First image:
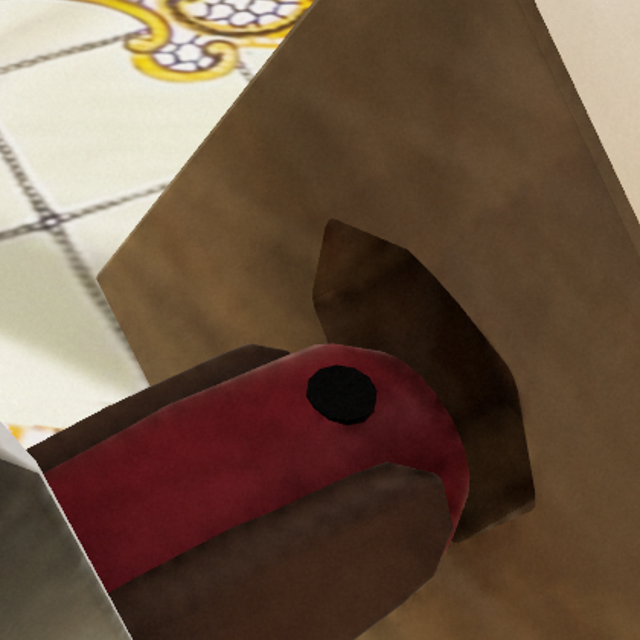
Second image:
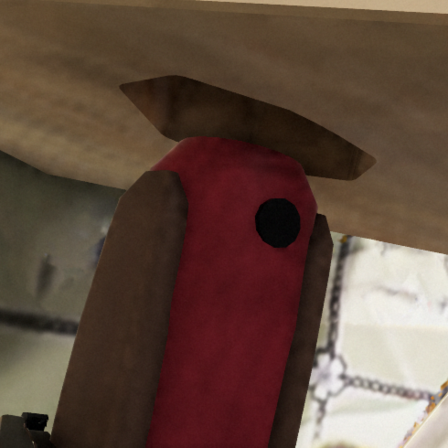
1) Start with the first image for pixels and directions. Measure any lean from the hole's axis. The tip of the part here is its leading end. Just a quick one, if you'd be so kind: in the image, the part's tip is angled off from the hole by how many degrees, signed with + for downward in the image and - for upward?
-2°

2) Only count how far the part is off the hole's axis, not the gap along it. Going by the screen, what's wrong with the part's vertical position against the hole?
It's low

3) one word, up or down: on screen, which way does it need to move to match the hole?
up

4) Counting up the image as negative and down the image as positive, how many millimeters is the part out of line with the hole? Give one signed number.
+3.9 mm

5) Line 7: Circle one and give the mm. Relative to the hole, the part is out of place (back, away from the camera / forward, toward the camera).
Back, away from the camera, 1.9 mm

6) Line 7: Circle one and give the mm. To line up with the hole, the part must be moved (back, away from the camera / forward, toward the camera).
Forward, toward the camera, 1.9 mm

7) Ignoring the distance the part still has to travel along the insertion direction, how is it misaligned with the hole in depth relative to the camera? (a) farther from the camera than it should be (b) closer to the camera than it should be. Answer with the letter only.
a

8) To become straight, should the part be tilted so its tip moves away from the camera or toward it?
It should be tilted so its tip moves toward the camera.

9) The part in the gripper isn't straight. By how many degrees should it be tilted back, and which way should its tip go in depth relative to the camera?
3°, tip toward the camera

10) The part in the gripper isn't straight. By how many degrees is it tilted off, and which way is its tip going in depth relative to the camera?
3°, tip away from the camera
